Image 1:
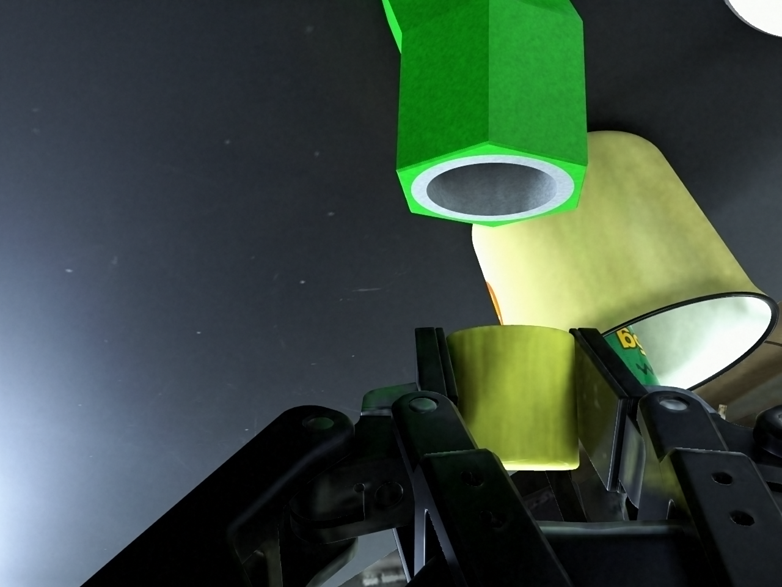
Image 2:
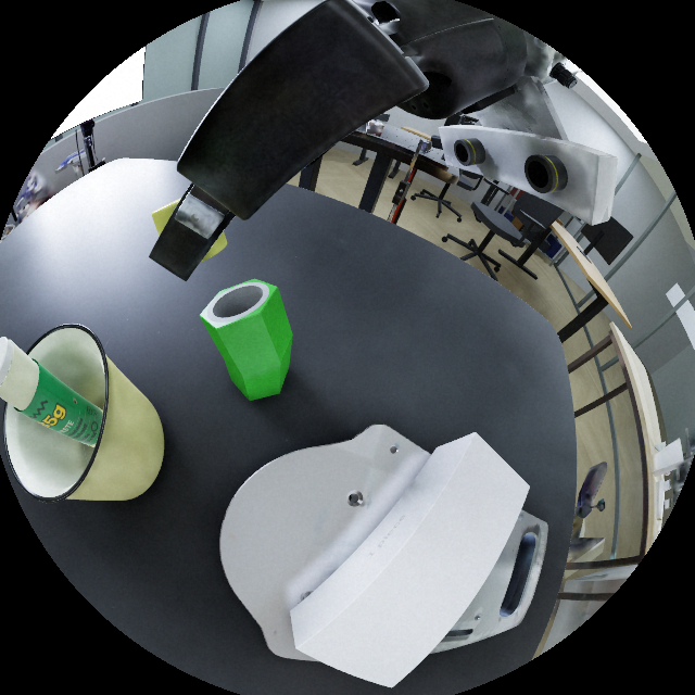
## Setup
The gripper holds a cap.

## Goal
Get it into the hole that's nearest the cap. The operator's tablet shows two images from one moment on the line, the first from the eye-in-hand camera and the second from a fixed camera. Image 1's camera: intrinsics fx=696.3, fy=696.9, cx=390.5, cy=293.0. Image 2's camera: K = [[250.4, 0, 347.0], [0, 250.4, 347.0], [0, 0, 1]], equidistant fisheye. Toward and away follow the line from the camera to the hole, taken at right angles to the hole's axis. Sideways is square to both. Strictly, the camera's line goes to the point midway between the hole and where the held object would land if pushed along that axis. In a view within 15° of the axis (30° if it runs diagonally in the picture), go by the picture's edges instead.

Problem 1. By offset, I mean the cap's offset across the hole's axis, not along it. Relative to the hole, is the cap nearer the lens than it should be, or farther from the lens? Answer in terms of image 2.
Nearer
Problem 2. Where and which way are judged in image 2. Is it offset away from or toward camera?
Toward
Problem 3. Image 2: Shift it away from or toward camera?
Away
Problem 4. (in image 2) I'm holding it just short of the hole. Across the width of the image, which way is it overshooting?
To the left.
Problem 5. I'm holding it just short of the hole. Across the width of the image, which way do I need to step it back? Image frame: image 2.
To the right.
